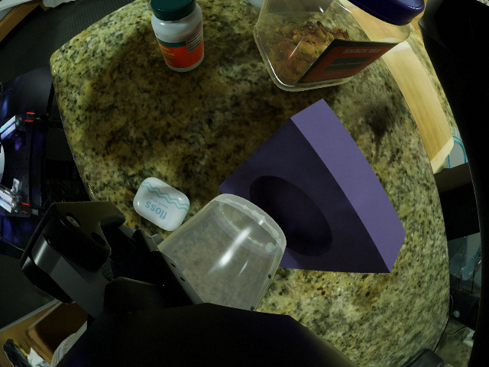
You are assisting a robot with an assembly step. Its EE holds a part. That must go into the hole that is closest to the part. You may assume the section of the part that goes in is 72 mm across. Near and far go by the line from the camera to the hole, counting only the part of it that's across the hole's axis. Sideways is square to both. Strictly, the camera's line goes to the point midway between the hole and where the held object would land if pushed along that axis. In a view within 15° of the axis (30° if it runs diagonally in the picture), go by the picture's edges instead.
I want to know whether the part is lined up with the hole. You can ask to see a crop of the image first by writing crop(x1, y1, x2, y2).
crop(170, 120, 410, 360)
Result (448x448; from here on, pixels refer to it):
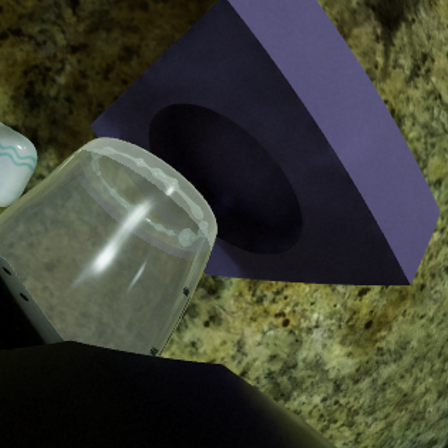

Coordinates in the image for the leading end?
[153, 189]

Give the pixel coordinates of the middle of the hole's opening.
[218, 186]

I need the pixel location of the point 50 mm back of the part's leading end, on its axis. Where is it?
[80, 282]

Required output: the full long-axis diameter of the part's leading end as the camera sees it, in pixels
150 px

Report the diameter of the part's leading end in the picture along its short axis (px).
55 px

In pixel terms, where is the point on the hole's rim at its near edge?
[265, 147]

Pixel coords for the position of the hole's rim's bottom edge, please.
[282, 253]

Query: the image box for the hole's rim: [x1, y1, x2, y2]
[148, 104, 301, 254]

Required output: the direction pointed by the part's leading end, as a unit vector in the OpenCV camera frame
[0.58, -0.67, 0.47]

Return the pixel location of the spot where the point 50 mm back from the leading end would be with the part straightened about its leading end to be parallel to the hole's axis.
[64, 266]

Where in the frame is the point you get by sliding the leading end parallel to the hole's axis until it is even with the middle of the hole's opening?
[168, 175]

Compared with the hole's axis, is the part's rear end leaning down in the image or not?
Yes

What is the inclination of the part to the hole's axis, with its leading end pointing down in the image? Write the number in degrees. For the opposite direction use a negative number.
-10.4

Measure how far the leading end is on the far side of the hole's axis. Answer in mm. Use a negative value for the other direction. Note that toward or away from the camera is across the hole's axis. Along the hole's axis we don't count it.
25.8

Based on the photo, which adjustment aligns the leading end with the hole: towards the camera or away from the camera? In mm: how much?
Towards, 25.8 mm
